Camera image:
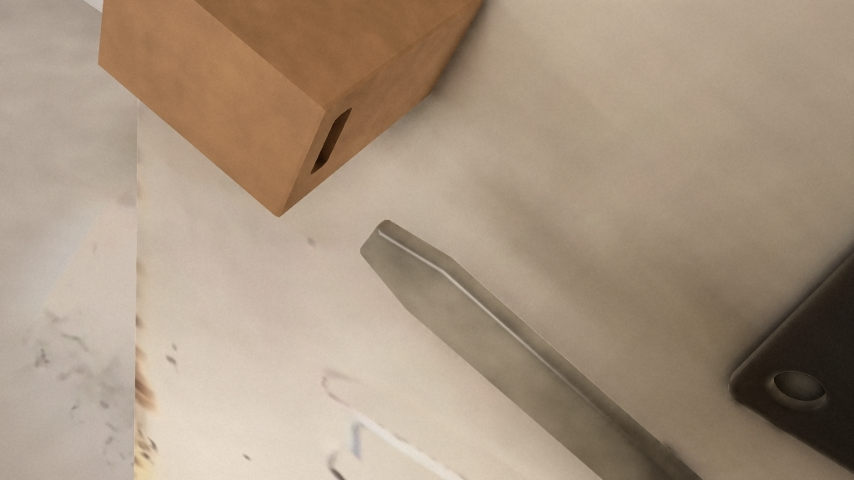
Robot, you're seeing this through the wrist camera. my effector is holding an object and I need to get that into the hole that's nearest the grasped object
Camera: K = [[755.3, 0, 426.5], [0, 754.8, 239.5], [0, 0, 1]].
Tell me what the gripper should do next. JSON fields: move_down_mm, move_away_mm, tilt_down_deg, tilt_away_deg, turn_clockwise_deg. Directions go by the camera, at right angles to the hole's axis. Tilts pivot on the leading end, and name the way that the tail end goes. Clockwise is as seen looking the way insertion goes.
{"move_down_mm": -6.1, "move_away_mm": -2.7, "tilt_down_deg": -1, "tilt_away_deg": -4, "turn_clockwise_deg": -4}
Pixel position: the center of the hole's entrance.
(330, 142)
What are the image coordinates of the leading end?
(371, 234)
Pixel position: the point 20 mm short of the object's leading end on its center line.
(478, 327)
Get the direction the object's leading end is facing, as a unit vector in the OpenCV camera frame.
[-0.75, -0.66, 0.00]
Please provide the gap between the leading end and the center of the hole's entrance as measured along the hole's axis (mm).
12
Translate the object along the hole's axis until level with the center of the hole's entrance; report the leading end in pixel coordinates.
(305, 178)
